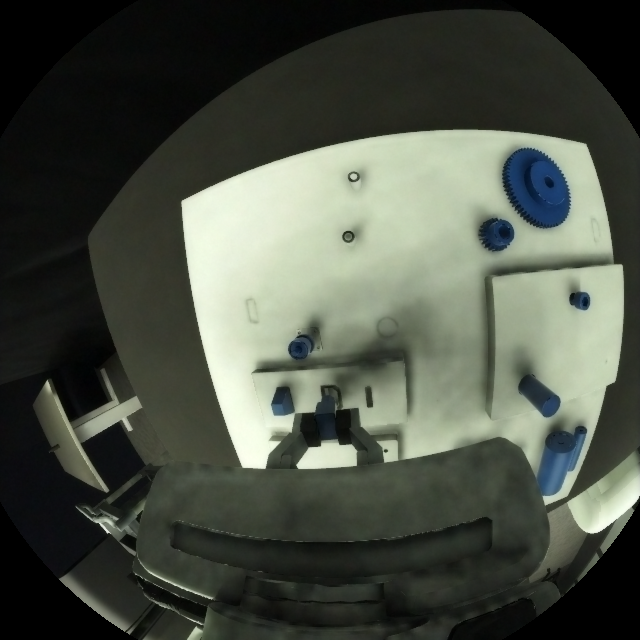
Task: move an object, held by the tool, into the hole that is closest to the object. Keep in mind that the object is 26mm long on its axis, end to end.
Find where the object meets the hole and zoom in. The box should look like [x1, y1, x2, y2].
[270, 360, 370, 460]
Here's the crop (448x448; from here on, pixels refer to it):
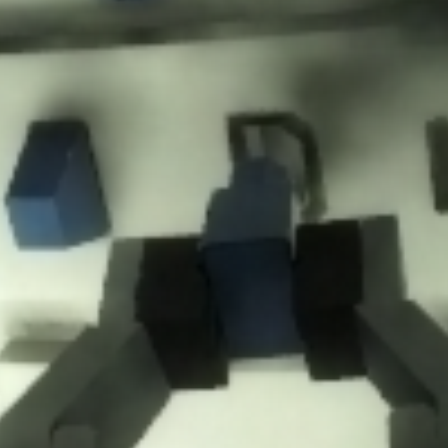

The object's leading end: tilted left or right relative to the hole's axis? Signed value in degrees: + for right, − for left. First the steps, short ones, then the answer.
Leading end at (269, 204)
20 mm back along its center line: (260, 280)
If it were straight, that would be at (240, 271)
The difference has a component of 21.3 px right
At about 7.08 px/mm, that's 21.3 / 7.08 = 3.0 mm
Its rear end leans asin(3.0 / 20) = 9° that way, so its leading end points left
Answer: -9
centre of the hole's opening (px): (278, 174)
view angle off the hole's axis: 30°
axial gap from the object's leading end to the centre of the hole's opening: 10.6 mm
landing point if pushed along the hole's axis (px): (281, 173)
